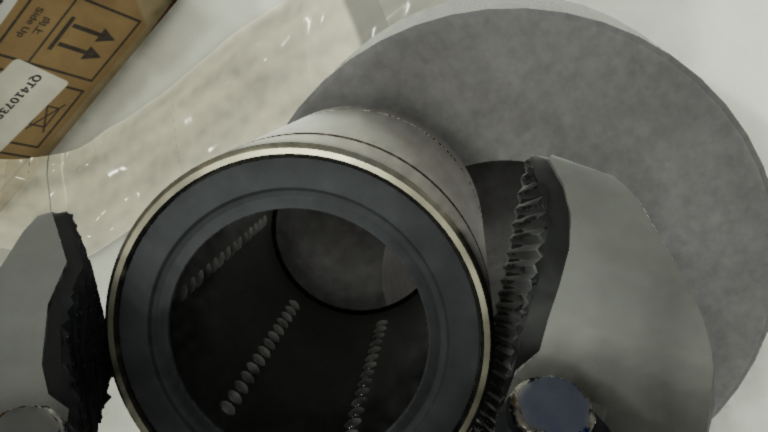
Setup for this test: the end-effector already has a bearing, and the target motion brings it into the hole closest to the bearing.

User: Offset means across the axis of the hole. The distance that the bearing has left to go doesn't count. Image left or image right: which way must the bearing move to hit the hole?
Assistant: Image right
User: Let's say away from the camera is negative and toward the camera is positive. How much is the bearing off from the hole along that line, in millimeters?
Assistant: +8 mm
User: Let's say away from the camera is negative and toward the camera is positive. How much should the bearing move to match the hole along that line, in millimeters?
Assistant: -8 mm
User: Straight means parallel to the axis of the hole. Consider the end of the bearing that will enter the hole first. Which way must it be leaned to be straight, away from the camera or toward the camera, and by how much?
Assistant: Toward the camera, 7.5°
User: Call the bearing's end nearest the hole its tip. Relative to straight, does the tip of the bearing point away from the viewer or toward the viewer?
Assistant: away
